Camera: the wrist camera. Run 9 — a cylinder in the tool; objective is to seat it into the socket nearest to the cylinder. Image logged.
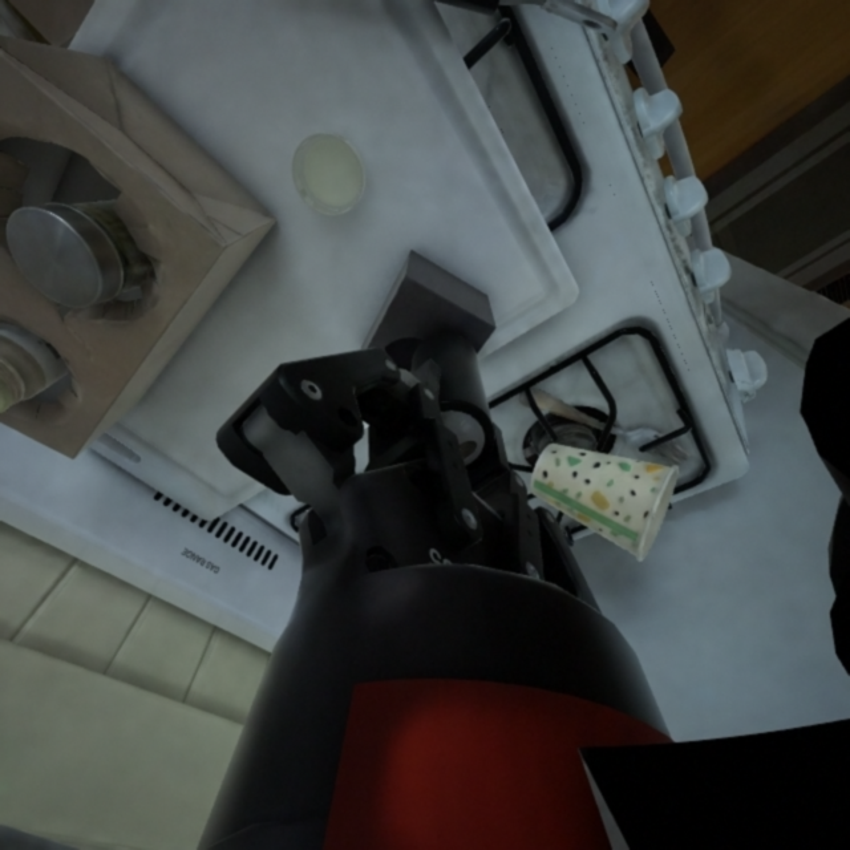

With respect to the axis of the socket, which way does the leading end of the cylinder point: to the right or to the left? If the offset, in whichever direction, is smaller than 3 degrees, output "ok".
ok
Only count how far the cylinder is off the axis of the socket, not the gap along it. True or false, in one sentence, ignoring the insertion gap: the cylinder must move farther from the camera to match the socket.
True, it must move farther from the camera.
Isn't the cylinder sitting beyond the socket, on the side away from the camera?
No
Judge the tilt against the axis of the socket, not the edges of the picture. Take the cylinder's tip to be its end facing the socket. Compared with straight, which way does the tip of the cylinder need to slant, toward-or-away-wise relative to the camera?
Toward the camera
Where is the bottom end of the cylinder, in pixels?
(444, 365)
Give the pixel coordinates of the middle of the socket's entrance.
(410, 369)
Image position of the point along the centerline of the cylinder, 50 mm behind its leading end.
(446, 399)
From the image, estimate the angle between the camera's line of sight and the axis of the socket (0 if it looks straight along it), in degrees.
30 degrees
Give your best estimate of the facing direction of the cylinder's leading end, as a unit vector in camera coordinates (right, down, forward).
[0.03, -0.48, 0.88]
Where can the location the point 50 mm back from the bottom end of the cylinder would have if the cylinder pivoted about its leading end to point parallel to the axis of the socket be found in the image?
(445, 411)
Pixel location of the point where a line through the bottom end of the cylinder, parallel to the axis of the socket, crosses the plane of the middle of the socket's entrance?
(444, 359)
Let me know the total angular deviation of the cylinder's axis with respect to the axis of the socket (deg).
8 degrees
